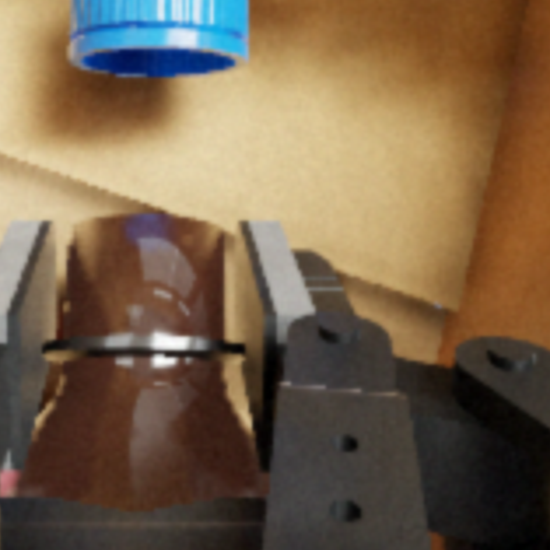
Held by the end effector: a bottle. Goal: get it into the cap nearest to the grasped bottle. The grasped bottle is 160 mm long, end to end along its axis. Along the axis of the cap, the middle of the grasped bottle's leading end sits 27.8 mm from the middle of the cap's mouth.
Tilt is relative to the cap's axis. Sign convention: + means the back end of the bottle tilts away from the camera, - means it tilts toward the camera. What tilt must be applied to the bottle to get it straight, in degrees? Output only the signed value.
+12

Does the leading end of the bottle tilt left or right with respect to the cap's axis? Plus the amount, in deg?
0°

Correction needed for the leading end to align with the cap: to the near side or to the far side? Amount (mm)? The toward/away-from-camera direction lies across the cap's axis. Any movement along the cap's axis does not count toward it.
Unclear from this view: somewhere between 10.0 mm to the near side and 4.0 mm to the far side. A closer look or another angle would help.

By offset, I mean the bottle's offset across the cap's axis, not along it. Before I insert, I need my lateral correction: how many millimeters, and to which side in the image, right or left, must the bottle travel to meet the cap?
1.7 mm, right

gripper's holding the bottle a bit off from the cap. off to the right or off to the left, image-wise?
to the left
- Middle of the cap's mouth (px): [158, 62]
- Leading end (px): [146, 232]
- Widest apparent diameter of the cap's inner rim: 155 px
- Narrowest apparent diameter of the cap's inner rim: 28 px
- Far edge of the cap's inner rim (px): [157, 75]
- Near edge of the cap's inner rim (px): [159, 47]
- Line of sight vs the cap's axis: 80°
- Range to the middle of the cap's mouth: 15.6 cm
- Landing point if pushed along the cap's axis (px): [148, 63]
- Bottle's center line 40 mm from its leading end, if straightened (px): [142, 496]
